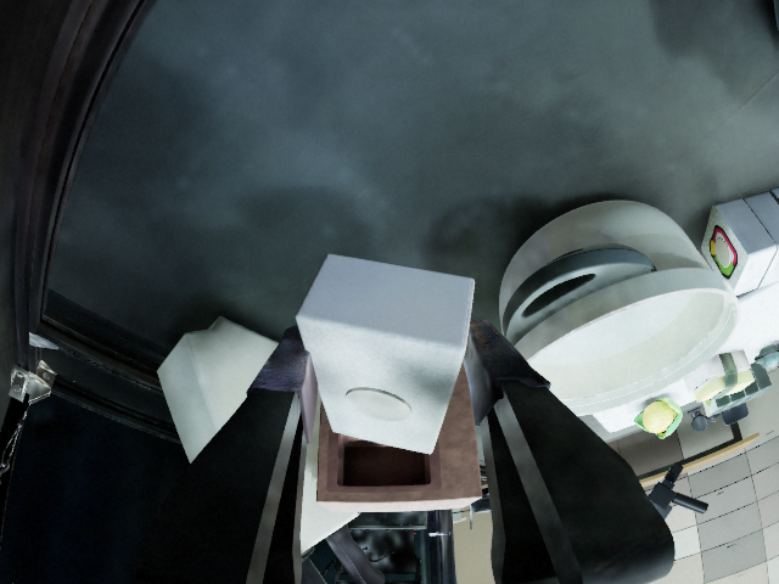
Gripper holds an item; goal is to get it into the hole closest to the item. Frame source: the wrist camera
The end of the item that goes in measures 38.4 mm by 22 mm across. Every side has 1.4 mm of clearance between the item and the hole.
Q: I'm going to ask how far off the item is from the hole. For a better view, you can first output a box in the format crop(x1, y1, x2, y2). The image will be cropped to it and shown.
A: crop(260, 250, 520, 510)
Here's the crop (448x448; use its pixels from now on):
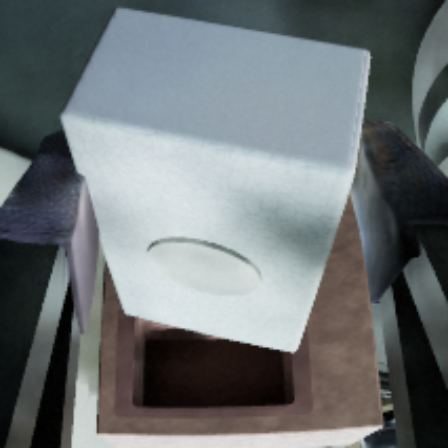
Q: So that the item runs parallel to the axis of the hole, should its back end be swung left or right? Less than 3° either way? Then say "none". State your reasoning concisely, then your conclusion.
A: Leading end at (220, 290)
50 mm back along its center line: (220, 169)
If it were straight, that would be at (219, 187)
The difference has a component of 0.9 px right
At about 6.41 px/mm, that's 0.9 / 6.41 = 0.1 mm
Its back end leans asin(0.1 / 50) = 0° that way
Answer: none
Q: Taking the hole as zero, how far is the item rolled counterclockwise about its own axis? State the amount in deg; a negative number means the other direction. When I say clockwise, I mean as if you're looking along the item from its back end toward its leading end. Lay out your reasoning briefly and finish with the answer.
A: Across its leading end, its midline runs from (137, 271) to (305, 308)
Matched to the hole, that would run from (133, 291) to (306, 288)
So it's rolled about 15° clockwise
Answer: -15
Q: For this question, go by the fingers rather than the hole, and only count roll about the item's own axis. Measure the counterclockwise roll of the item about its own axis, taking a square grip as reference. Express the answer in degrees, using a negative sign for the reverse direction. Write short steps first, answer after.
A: Across its leading end, its midline runs from (137, 271) to (305, 308)
Square in the fingers, that would run from (133, 291) to (306, 288)
So it's rolled about 15° clockwise
Answer: -15
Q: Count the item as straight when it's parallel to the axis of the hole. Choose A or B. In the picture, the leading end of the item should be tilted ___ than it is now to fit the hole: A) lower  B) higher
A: B
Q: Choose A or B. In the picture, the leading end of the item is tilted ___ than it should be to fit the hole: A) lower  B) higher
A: A
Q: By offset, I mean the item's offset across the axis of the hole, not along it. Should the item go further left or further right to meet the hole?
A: left
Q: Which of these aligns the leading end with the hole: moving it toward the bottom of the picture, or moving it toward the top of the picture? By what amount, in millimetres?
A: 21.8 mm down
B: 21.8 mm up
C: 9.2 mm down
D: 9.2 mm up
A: C
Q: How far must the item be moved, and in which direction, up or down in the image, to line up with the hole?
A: 9.2 mm down
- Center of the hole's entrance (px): (212, 361)
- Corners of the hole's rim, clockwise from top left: (134, 317), (289, 314), (294, 404), (132, 407)
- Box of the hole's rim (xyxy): [132, 314, 294, 407]
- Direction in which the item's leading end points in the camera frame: [0.00, 0.66, 0.75]
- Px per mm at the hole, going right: 3.9
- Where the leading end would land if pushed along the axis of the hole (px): (220, 328)
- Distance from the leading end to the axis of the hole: 9.5 mm
